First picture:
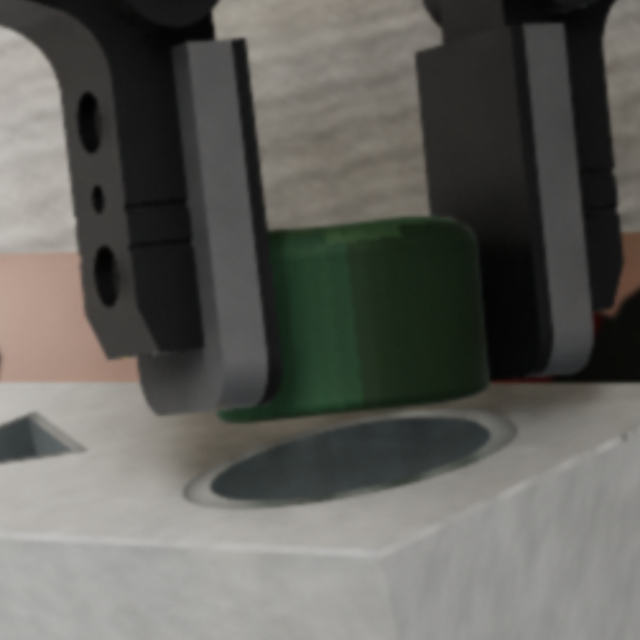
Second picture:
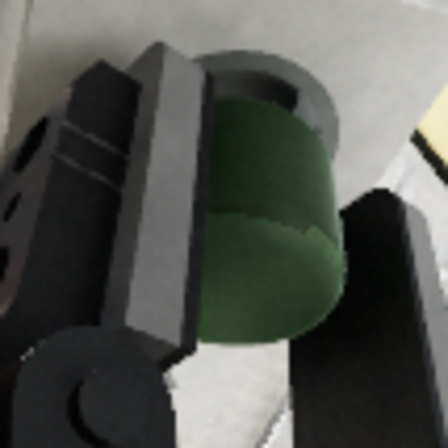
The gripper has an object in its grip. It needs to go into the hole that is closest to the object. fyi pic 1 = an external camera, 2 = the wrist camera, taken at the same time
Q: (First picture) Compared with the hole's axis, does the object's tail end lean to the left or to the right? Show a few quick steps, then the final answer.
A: Leading end at [356, 410]
20 mm back along its center line: [337, 226]
If it were straight, that would be at [320, 231]
The difference has a component of 17.7 px to the right
At about 9.26 px/mm, that's 17.7 / 9.26 = 1.9 mm
Its tail end leans asin(1.9 / 20) = 5° that way, so its leading end points to the left
Final answer: right

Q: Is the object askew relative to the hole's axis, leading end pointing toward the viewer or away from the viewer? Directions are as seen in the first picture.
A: toward
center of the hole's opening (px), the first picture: [351, 457]
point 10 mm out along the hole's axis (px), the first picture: [333, 369]
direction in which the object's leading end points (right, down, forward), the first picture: [0.10, 0.99, -0.02]
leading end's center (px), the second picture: [226, 174]
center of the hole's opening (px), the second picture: [220, 155]
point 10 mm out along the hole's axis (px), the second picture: [234, 208]
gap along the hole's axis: 5.1 mm
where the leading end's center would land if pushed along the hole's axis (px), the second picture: [219, 148]
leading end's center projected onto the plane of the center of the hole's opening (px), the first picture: [365, 455]
